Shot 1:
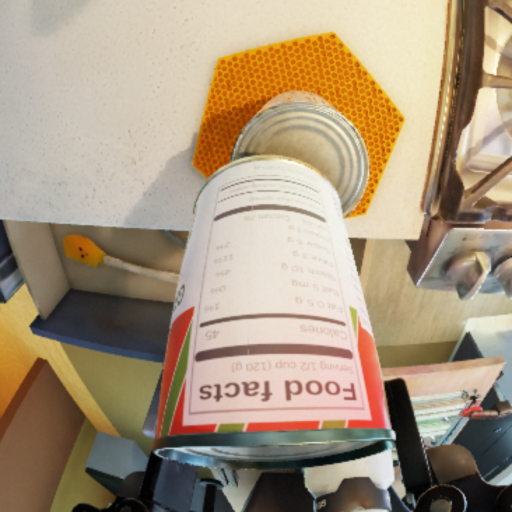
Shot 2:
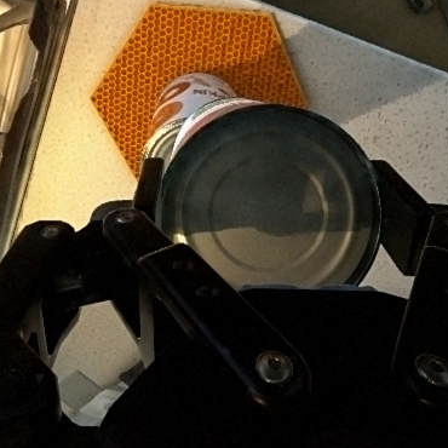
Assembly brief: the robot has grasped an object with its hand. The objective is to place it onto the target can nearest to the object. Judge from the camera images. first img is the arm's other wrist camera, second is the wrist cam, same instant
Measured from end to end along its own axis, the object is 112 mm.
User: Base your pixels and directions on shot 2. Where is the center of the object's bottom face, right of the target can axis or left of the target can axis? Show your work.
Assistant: Leading end at (235, 160), target can at (197, 172)
Gap along the axis ≈ 12.9 mm
Pushed straight on, it lands at (233, 151)
Its miss has a component of 37.3 px right
Scale that way ≈ 1.62 px/mm
Offset = 37.3 / 1.62 = 23.0 mm
Answer: right

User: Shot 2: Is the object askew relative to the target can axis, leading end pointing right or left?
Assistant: left

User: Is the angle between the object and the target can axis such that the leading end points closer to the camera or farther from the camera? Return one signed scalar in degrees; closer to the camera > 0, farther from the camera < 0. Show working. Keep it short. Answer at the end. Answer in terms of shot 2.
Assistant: Leading end at (235, 160)
50 mm back along its center line: (245, 178)
If it were straight, that would be at (243, 206)
The difference has a component of 25.4 px closer to the camera
At about 1.85 px/mm, that's 25.4 / 1.85 = 13.7 mm
Its rear end leans asin(13.7 / 50) = 16° that way, so its leading end points farther from the camera
Answer: -16

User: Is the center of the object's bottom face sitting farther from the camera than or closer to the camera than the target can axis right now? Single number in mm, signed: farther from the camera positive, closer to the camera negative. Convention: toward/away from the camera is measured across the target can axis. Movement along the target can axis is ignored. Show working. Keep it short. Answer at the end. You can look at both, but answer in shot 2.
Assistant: Shot 2: leading end at (235, 160), target can at (197, 172)
Shot 1: leading end at (267, 219), target can at (299, 172)
Let g be the gap along the axis, d the offset away from shot 2's camera, and s the offset to the right in shot 2
s ≈ 23.1 mm
In shot 2 it looks -7.3 mm out along the axis: 0.46 g + 0.89 d - 0.08 s = -7.3
In shot 1 it looks 22.7 mm out along the axis: 0.3 g - 0.9 d + 0.32 s = 22.7
Solving: g = 12.8 mm, d = -12.7 mm
Answer: -12.7
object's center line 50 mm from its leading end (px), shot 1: (269, 301)
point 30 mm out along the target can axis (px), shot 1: (301, 193)
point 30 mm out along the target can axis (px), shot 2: (197, 197)
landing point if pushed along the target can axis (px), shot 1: (269, 208)
